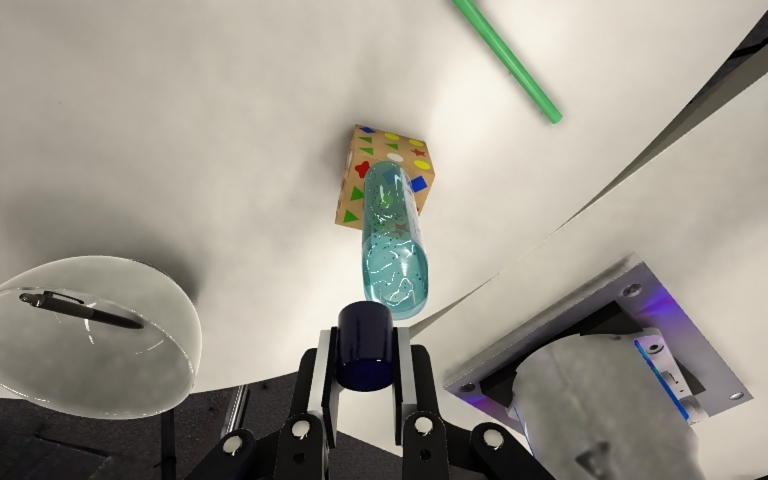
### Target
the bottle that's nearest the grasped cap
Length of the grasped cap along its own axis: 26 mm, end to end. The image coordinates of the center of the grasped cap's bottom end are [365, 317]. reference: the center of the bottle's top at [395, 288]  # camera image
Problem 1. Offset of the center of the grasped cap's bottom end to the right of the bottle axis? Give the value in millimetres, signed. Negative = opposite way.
-13.5

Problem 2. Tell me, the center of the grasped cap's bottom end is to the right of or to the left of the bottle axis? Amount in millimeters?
left, 13.5 mm

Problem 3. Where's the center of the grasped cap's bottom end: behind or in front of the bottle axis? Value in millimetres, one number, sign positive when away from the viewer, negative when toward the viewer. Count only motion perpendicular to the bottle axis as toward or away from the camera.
-0.7

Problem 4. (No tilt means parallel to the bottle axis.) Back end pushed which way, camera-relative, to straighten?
Toward the camera.

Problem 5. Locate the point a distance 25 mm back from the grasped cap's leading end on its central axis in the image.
[366, 373]

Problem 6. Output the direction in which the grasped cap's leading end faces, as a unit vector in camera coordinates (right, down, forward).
[-0.06, -0.65, 0.76]

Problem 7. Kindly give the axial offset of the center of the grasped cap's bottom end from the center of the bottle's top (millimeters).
17.3 mm

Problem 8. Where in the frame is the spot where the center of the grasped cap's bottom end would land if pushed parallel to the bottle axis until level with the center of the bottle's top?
[365, 289]

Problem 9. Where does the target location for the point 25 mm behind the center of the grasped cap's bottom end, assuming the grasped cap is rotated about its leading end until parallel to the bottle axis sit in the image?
[365, 369]
